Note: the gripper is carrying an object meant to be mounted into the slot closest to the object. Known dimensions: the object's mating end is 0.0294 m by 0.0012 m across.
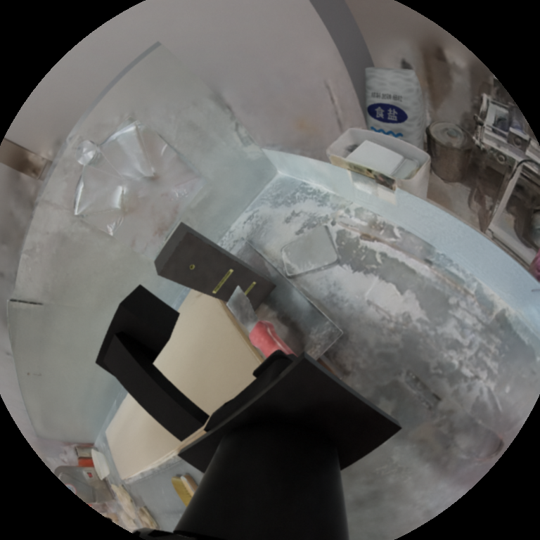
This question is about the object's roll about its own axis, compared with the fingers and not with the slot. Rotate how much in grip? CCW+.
-11°
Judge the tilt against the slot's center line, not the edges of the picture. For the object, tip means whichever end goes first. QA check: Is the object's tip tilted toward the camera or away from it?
The tip is tilted 2° away from the camera.
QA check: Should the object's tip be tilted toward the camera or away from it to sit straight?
The tip should be tilted 2° toward the camera.
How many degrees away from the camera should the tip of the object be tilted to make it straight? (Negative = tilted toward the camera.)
-2°
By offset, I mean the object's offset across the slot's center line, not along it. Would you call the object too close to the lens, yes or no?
No
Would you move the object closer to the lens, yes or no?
Yes
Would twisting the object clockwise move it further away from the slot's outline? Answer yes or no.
No
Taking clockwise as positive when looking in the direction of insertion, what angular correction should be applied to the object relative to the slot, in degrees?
11°
